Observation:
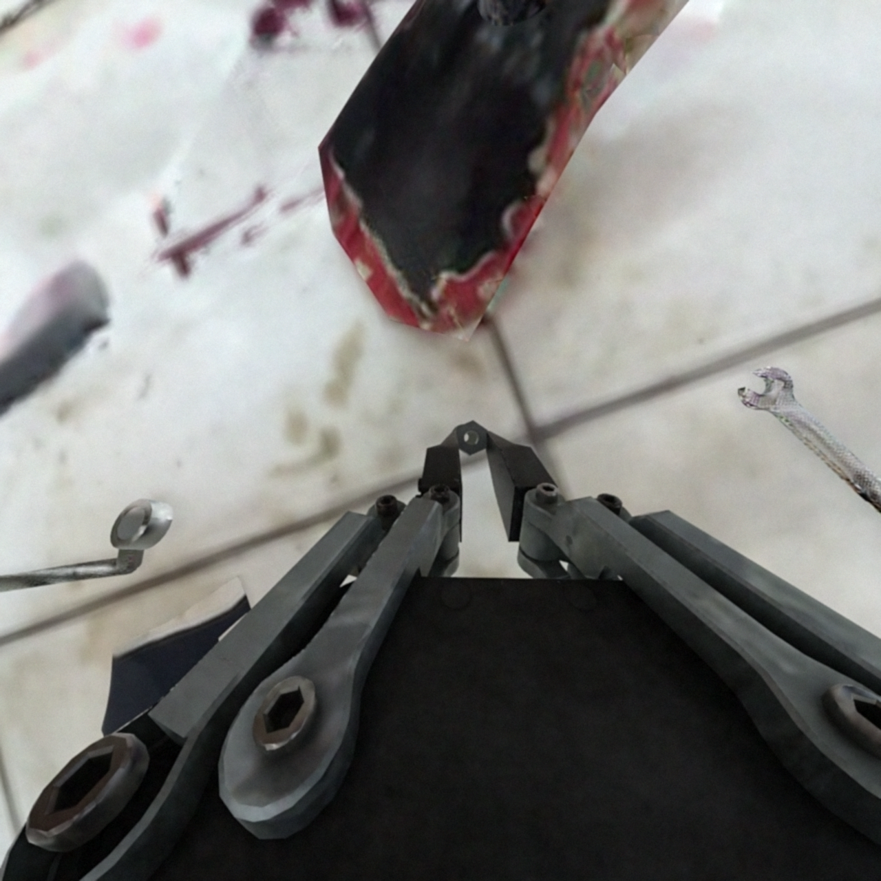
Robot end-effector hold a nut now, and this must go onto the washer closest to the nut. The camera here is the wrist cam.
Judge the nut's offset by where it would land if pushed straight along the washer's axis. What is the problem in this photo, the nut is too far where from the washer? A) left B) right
B
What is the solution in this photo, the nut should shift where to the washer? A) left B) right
A
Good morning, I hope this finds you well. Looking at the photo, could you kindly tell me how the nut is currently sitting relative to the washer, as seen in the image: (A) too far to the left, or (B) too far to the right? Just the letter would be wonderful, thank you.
B
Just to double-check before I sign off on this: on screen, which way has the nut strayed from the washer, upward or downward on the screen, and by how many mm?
Downward, 2 mm
